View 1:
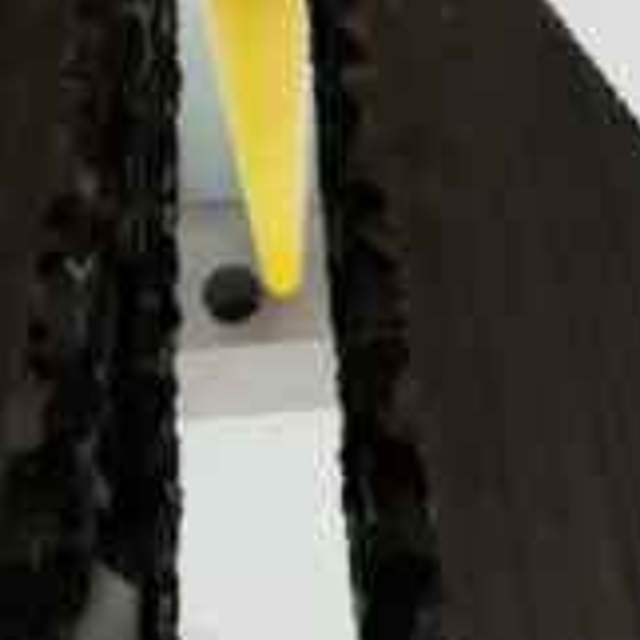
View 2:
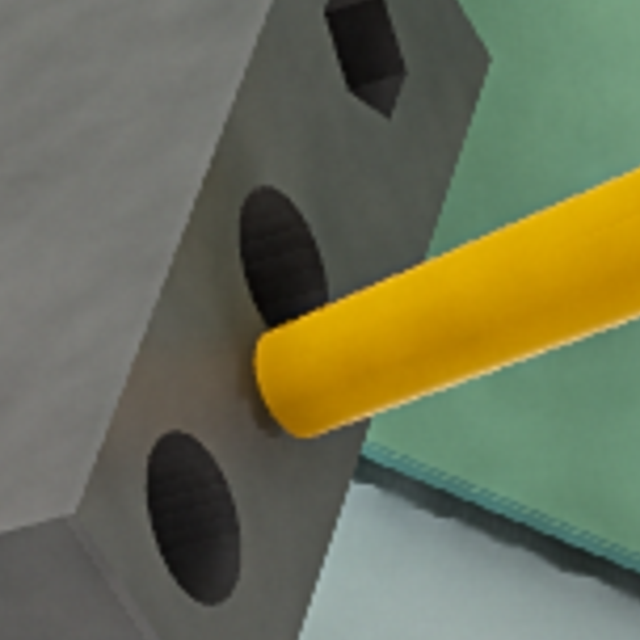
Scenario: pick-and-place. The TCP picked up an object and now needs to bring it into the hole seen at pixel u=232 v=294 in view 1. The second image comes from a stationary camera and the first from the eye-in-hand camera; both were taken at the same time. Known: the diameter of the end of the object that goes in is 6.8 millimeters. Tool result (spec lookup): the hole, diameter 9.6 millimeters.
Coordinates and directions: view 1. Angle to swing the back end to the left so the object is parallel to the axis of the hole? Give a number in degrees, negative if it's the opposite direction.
-1
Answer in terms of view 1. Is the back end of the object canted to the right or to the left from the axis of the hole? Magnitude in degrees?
left, 1°
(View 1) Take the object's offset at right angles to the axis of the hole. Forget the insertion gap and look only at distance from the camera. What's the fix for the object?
Move it toward the camera.
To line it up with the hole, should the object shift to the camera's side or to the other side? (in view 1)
the camera's side
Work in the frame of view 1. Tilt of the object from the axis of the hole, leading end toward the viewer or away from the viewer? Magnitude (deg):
away, 6°
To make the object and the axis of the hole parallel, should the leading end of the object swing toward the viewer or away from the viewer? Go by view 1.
toward
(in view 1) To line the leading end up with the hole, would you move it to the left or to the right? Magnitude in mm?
left, 8.4 mm
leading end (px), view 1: (282, 274)
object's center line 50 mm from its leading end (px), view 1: (273, 177)
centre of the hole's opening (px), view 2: (284, 268)
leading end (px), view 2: (289, 384)
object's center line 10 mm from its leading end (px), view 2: (439, 324)
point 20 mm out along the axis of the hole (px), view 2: (603, 176)
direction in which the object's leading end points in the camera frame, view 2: [-0.74, 0.34, 0.58]
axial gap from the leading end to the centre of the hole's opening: 1.4 mm
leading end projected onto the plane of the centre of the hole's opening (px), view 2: (267, 390)
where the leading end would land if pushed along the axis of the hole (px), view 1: (282, 277)
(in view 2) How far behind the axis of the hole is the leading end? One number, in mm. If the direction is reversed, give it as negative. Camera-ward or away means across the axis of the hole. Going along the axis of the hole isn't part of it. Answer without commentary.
-5.9
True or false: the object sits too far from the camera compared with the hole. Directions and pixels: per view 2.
False
